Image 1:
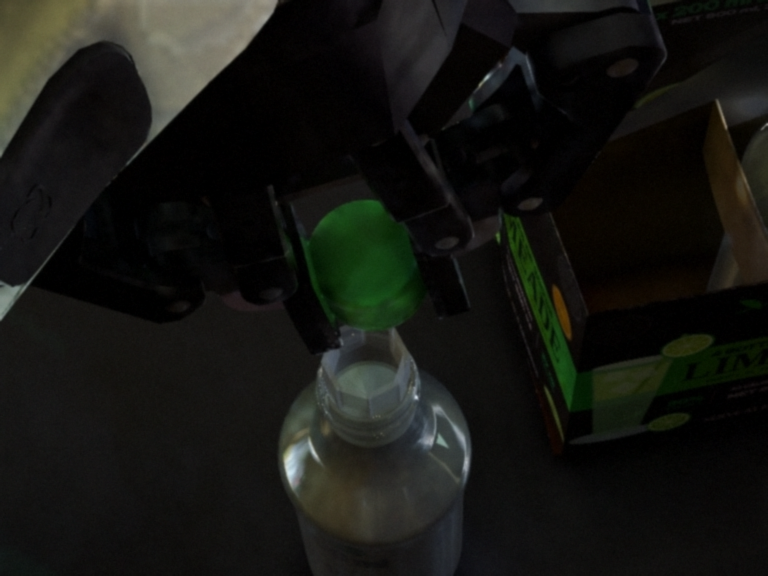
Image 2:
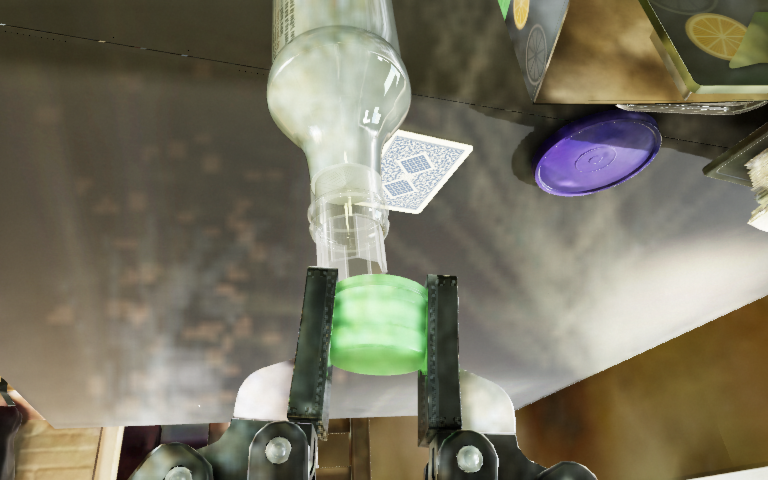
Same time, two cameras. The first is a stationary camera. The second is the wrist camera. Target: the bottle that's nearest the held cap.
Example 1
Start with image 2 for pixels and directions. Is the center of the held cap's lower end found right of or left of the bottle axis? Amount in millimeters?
Right, 7 mm
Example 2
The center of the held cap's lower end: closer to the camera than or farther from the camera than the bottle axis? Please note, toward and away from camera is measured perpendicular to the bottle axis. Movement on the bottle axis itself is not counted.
Closer
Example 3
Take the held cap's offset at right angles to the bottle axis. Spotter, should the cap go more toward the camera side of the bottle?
No
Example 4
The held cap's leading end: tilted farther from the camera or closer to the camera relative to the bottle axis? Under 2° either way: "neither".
neither
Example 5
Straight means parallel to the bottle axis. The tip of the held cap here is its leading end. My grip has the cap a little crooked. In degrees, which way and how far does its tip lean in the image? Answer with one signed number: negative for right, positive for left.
-8°
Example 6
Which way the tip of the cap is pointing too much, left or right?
It points too much to the right.
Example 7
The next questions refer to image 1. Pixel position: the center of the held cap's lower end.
[375, 279]
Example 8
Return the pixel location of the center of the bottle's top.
[365, 358]
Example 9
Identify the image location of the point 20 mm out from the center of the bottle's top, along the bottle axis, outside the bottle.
[361, 325]
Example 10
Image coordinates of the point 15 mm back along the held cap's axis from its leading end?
[364, 255]
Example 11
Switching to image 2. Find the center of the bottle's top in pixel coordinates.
[353, 271]
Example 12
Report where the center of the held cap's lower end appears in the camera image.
[379, 294]
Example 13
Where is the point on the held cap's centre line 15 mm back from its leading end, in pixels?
[377, 351]
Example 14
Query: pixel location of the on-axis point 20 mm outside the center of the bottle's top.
[358, 338]
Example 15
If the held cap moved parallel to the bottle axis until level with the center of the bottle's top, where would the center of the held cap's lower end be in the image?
[375, 249]
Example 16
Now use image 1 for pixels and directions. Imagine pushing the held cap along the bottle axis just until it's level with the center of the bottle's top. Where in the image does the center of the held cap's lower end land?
[377, 302]
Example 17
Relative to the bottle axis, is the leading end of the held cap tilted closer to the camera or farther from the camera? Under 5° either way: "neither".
neither
